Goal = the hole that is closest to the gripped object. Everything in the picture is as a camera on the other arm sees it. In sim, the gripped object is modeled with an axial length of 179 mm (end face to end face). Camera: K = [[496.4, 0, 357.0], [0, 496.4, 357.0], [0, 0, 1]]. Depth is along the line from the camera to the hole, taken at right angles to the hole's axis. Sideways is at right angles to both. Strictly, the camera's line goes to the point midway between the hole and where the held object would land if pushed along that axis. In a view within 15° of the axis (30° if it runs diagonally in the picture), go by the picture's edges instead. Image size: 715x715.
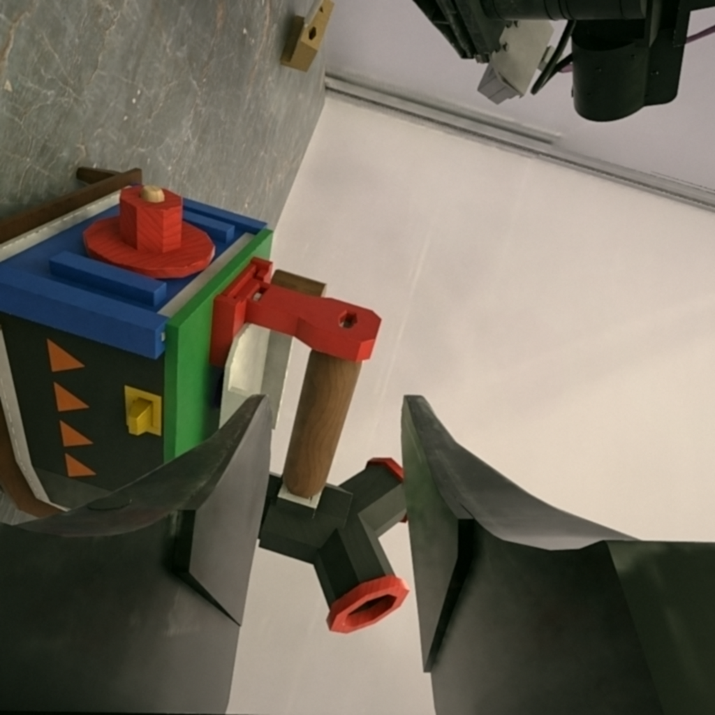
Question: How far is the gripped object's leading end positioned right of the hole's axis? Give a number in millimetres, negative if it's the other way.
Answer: -9.5
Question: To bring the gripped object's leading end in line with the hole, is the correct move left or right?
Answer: Right
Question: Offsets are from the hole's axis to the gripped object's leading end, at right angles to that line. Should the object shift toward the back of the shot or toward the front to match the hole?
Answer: Toward the front
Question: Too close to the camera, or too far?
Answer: Too far.
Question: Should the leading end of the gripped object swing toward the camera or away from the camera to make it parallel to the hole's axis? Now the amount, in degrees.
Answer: Toward, 13°
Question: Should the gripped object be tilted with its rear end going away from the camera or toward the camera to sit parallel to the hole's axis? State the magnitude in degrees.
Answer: Away, 13°
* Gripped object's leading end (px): (306, 23)
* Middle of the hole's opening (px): (312, 33)
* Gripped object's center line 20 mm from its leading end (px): (310, 14)
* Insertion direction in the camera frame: [-0.38, 0.01, 0.93]
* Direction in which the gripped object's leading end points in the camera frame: [-0.32, -0.20, 0.93]
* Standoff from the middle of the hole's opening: 3.0 mm
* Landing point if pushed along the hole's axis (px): (305, 24)
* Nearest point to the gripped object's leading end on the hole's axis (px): (313, 31)
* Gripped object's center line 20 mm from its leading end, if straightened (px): (312, 10)
